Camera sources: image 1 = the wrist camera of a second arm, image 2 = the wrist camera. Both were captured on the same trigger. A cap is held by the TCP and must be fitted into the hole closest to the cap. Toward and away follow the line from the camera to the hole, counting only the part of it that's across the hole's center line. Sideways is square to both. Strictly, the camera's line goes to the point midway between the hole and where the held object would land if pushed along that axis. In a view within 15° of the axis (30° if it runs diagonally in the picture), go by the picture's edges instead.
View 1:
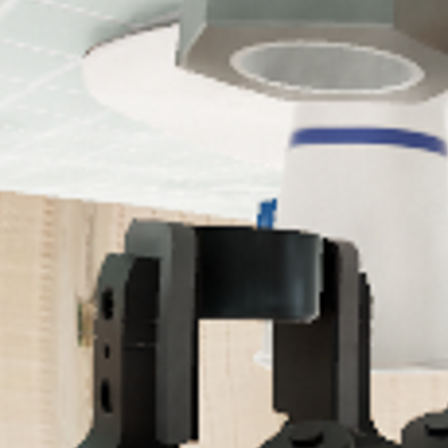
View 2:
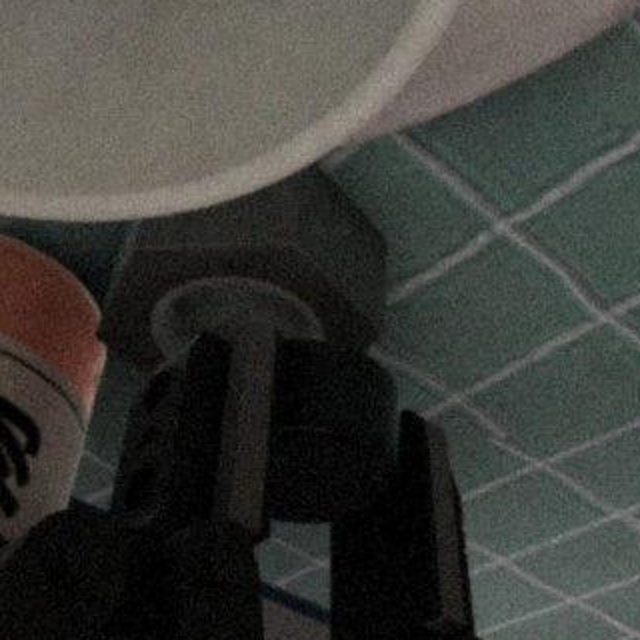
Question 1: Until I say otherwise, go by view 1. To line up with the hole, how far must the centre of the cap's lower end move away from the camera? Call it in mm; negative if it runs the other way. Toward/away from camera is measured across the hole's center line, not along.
-21

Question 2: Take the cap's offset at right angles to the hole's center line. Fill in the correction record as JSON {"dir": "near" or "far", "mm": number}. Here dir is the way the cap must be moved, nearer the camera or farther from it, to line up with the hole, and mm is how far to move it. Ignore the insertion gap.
{"dir": "near", "mm": 21}
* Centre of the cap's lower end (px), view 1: (245, 231)
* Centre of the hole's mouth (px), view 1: (326, 70)
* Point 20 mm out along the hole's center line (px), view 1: (318, 184)
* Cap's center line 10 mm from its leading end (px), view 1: (244, 284)
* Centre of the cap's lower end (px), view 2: (308, 395)
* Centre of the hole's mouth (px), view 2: (237, 335)
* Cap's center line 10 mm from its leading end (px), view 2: (303, 446)
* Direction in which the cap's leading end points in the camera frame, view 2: [0.05, -0.74, 0.67]
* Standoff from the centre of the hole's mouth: 27 mm
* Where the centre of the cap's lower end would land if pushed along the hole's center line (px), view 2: (318, 275)
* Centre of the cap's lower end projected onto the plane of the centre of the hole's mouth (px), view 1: (254, 91)
